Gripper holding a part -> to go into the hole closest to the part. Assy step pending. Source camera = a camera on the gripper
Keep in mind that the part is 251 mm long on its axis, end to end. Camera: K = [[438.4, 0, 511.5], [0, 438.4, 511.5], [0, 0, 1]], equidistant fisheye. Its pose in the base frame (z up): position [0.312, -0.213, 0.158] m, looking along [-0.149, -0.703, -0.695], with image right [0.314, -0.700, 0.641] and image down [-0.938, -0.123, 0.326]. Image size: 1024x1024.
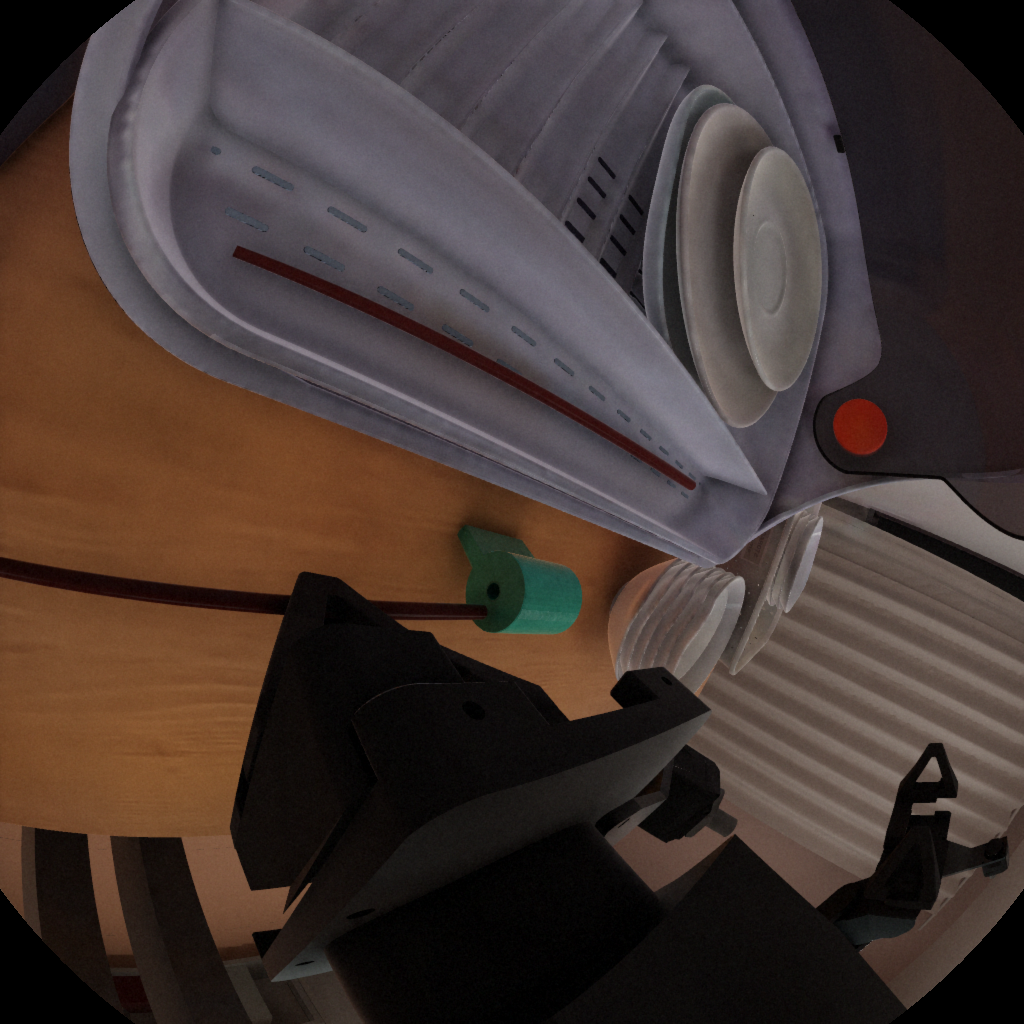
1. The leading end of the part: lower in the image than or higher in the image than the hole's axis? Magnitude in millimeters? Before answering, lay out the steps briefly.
Leading end at [481, 611], hole at [493, 591]
Gap along the axis ≈ 4.3 mm
Pushed straight in, it lands at [488, 612]
Its miss has a component of 21.5 px down in the image
Scale that way ≈ 2.35 px/mm
Offset = 21.5 / 2.35 = 9.1 mm
Final answer: lower, 9.1 mm
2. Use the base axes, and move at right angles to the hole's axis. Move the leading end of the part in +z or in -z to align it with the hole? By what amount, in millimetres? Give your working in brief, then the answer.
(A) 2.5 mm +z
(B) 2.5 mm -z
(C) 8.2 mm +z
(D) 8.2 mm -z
Move down in the image ≈ -9.2 mm, along [-0.91, 0.10, 0.39]
Move away from the camera ≈ -1.2 mm, along [-0.39, 0.04, -0.92]
z: -9.2 × 0.39 + -1.2 × -0.92 = -2.5 mm
Final answer: B
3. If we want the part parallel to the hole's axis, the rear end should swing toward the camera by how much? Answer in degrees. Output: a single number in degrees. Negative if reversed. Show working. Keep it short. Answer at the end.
Leading end at [481, 611]
50 mm back along its center line: [383, 610]
If it were straight, that would be at [378, 600]
The difference has a component of 5.7 px toward the camera
At about 1.53 px/mm, that's 5.7 / 1.53 = 3.7 mm
Its rear end leans asin(3.7 / 50) = 4° that way, so its leading end points away from the camera
Final answer: -4
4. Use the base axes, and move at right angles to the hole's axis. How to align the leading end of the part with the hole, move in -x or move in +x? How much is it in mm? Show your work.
Move down in the image ≈ -9.2 mm, along [-0.91, 0.10, 0.39]
Move away from the camera ≈ -1.2 mm, along [-0.39, 0.04, -0.92]
x: -9.2 × -0.91 + -1.2 × -0.39 = 8.8 mm
Final answer: +x, 8.8 mm
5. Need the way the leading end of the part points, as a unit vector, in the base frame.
[-0.09, -0.99, -0.09]
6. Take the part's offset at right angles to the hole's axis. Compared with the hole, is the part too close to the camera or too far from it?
Too far
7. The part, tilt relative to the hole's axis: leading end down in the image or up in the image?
up
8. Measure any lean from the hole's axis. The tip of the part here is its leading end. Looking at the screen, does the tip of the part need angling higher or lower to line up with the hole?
Lower
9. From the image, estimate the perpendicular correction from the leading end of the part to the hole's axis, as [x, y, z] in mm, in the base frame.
[8.8, -1.0, -2.5]
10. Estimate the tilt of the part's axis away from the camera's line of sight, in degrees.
41°
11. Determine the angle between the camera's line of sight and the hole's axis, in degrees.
44°
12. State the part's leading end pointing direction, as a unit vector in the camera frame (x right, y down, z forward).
[0.61, 0.17, 0.77]
